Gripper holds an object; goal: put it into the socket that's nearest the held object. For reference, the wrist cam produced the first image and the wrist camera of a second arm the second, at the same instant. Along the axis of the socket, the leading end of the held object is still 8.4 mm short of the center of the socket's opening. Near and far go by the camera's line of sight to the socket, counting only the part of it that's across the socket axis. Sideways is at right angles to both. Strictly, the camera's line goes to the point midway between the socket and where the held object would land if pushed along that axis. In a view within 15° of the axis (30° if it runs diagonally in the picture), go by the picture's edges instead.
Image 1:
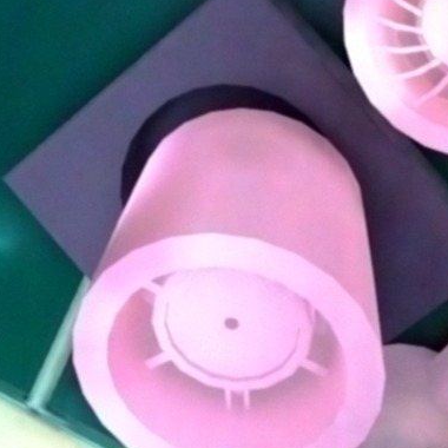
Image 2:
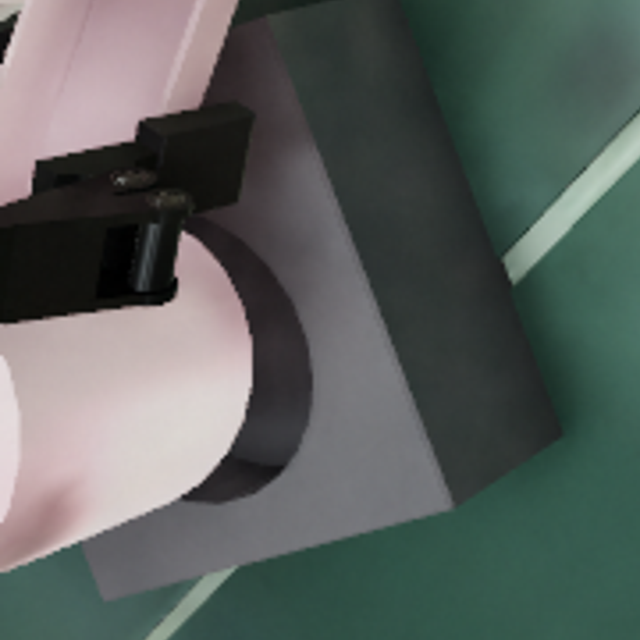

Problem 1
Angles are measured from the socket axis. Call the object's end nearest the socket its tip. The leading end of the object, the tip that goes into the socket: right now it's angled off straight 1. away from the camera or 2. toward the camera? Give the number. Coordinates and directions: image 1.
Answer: 2

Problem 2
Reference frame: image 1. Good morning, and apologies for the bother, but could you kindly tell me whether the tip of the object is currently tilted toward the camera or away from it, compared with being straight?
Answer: Toward

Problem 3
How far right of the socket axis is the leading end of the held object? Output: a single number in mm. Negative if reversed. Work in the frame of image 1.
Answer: 6.0
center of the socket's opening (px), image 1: (230, 194)
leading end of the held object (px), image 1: (249, 211)
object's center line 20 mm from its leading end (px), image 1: (240, 265)
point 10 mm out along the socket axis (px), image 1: (225, 212)
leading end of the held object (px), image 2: (118, 361)
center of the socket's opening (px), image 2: (181, 357)
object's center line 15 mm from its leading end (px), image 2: (47, 382)
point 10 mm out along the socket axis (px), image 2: (135, 378)
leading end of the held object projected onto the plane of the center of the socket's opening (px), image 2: (157, 344)
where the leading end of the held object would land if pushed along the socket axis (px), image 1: (252, 196)
